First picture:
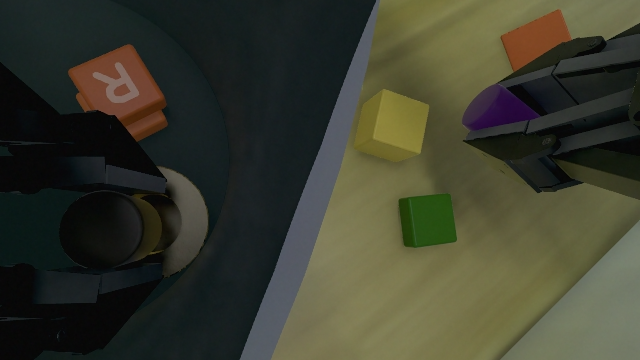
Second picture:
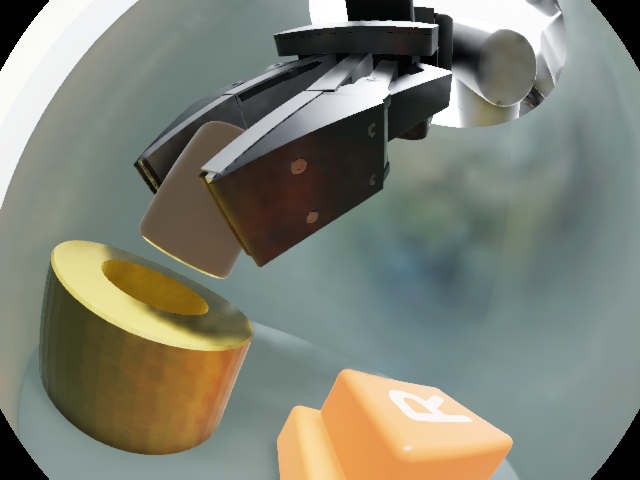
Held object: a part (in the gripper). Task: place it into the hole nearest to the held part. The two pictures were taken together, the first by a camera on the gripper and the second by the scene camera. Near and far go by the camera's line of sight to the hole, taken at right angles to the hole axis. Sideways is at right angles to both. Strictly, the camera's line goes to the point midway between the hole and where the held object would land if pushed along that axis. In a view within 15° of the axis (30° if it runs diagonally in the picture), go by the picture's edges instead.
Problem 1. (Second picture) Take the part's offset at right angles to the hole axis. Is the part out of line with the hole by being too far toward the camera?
No
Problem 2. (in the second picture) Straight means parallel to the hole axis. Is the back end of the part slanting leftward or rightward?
It slants rightward.
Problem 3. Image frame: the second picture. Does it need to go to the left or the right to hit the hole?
left
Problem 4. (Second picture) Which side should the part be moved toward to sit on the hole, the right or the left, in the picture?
left
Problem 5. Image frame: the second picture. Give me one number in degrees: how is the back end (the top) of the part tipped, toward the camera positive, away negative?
-3°
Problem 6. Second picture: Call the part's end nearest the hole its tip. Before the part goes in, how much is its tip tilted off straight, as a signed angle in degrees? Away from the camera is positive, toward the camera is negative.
-3°
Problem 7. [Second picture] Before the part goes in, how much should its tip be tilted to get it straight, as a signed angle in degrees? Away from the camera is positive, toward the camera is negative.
+3°
